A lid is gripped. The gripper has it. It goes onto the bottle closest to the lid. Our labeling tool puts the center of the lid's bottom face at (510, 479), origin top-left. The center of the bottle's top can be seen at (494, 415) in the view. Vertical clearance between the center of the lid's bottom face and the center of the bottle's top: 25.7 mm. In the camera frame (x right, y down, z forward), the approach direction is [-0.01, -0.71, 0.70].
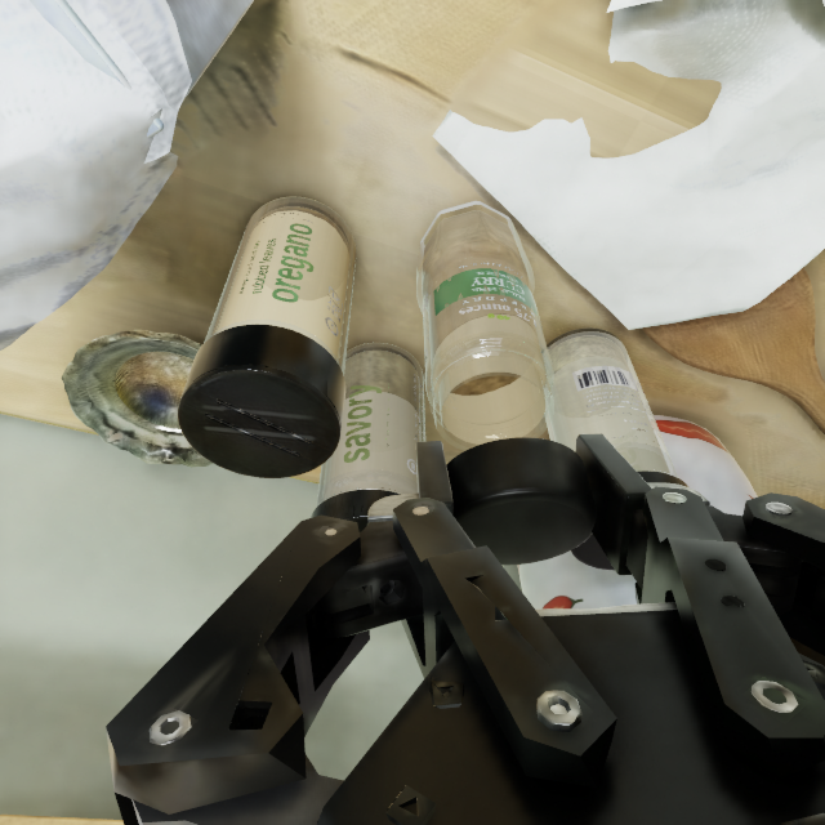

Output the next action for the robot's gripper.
Tilt the lid's back end 5.9° toward the viewer, pivoting on its leading end. Shift the lid 1.9 mm to the left. Then guide it straight on.
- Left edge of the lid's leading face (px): (438, 489)
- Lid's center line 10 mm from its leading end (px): (515, 511)
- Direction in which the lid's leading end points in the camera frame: [-0.03, -0.78, 0.62]
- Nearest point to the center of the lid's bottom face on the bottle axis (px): (503, 481)
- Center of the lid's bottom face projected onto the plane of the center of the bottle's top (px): (499, 413)
